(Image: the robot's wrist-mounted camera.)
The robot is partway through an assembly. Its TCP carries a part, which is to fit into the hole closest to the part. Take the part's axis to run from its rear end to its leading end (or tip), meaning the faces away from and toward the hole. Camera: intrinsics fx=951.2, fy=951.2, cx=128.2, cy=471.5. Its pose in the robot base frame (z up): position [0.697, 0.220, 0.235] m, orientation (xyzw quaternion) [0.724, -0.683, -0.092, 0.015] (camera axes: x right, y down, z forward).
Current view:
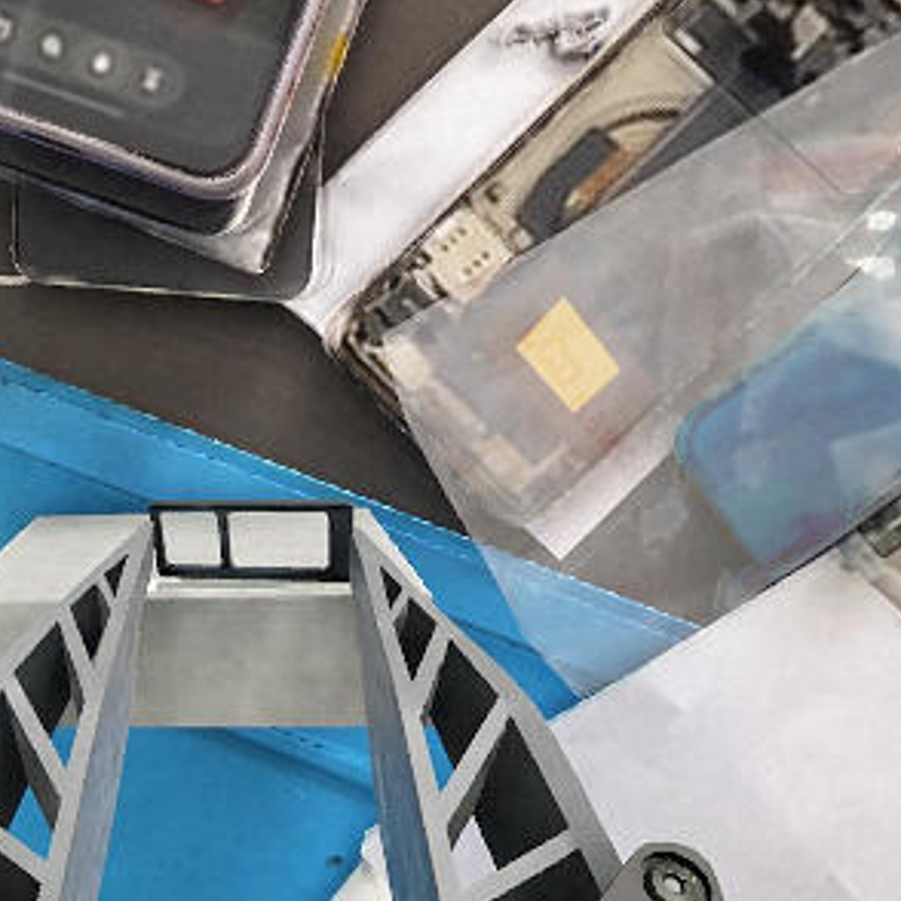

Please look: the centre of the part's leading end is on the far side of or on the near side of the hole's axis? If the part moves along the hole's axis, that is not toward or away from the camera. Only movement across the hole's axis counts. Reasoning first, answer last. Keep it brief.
Leading end at (254, 578), hole at (256, 583)
Gap along the axis ≈ 5.7 mm
Pushed straight in, it lands at (255, 613)
Its miss has a component of 29.9 px to the near side
Scale that way ≈ 1.66 px/mm
Offset = 29.9 / 1.66 = 18.0 mm
=> Near side

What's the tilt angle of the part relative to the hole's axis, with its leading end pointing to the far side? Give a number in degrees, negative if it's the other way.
+21

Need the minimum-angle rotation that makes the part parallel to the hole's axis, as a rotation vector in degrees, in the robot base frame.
[-2, 21, -1]

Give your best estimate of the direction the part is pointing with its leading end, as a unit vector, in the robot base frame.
[-0.92, -0.10, -0.37]

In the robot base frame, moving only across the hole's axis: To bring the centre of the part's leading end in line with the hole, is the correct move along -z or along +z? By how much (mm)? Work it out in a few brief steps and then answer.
Move right ≈ 0.3 mm, along [0.10, -0.99, 0.01]
Move to the far side ≈ 18.1 mm, along [0.00, -0.01, -1.00]
z: 0.3 × 0.01 + 18.1 × -1.0 = -18.1 mm
=> -z, 18.1 mm

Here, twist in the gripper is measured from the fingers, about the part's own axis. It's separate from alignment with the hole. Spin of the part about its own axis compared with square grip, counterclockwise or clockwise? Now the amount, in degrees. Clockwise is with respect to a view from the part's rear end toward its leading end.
Clockwise, 2°

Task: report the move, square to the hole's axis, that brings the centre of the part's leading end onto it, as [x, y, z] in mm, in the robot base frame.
[0.0, -0.4, -18.1]

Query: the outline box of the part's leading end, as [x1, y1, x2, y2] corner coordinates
[158, 575, 353, 582]

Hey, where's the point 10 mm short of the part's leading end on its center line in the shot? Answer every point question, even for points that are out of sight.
(252, 526)

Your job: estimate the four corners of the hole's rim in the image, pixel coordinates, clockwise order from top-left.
(157, 581), (356, 577), (361, 586), (154, 590)

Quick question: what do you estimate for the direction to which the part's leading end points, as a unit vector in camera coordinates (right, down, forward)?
[0.10, 0.87, 0.49]

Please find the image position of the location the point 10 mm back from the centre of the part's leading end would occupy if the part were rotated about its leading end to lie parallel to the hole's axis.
(252, 516)
